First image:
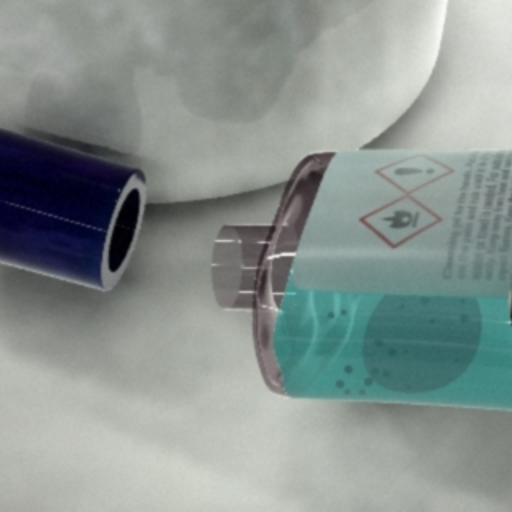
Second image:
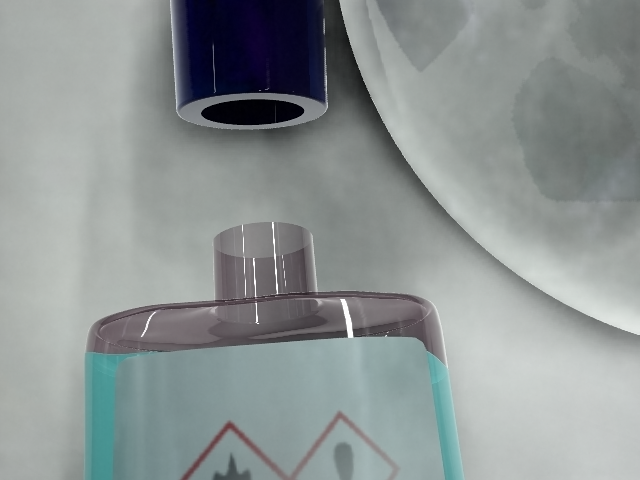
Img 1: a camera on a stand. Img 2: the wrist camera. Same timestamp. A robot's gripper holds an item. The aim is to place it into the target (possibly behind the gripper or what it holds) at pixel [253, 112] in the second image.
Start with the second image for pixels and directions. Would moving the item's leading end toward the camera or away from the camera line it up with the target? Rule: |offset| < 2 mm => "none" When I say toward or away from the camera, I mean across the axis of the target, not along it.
Toward

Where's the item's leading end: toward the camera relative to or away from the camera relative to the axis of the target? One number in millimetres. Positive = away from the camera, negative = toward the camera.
+2.6

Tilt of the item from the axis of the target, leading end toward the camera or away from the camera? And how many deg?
Away, 17.3°

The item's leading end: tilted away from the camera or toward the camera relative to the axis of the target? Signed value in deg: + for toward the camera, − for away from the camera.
-17.3
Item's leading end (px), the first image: (227, 266)
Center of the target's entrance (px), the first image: (123, 230)
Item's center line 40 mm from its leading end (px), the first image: (454, 273)
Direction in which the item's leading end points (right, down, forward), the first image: [-0.95, -0.02, 0.30]
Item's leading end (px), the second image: (262, 241)
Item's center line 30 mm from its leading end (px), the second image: (276, 450)
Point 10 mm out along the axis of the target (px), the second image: (257, 179)
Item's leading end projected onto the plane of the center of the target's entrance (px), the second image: (255, 116)
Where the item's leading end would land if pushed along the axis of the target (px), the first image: (123, 239)
